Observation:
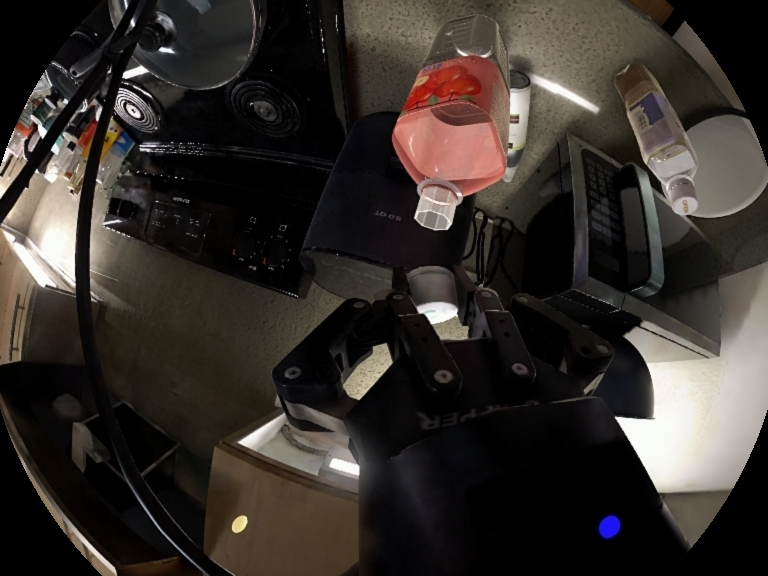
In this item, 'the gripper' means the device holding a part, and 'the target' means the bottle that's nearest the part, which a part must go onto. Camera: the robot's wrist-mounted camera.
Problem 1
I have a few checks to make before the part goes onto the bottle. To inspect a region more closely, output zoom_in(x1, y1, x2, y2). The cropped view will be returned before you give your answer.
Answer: zoom_in(380, 150, 540, 310)
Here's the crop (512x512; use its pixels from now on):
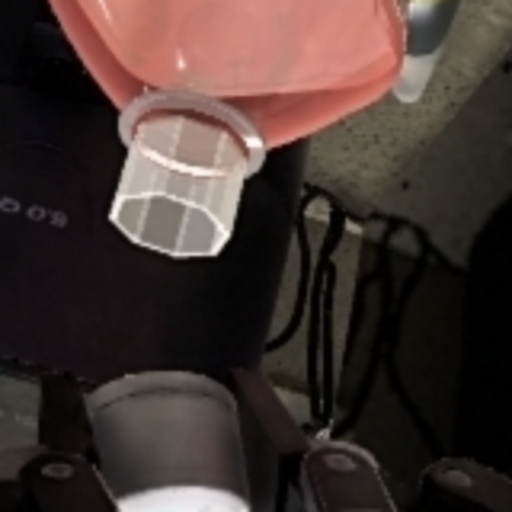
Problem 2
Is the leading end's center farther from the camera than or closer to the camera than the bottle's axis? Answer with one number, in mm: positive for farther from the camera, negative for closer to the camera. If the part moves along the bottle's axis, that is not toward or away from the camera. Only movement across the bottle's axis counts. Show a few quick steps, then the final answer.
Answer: Leading end at (155, 416), bottle at (168, 226)
Gap along the axis ≈ 41.1 mm
Pushed straight on, it lands at (201, 232)
Its miss has a component of 2.4 px closer to the camera
Scale that way ≈ 2.31 px/mm
Offset = 2.4 / 2.31 = 1.0 mm
So: -1.0
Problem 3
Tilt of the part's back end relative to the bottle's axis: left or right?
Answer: Right
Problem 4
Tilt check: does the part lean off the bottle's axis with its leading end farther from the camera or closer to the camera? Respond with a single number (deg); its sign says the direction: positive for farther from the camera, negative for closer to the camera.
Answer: 17
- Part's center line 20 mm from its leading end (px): (167, 509)
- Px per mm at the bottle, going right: 4.8
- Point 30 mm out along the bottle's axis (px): (134, 355)
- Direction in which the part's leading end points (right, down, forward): [-0.04, -0.86, 0.51]
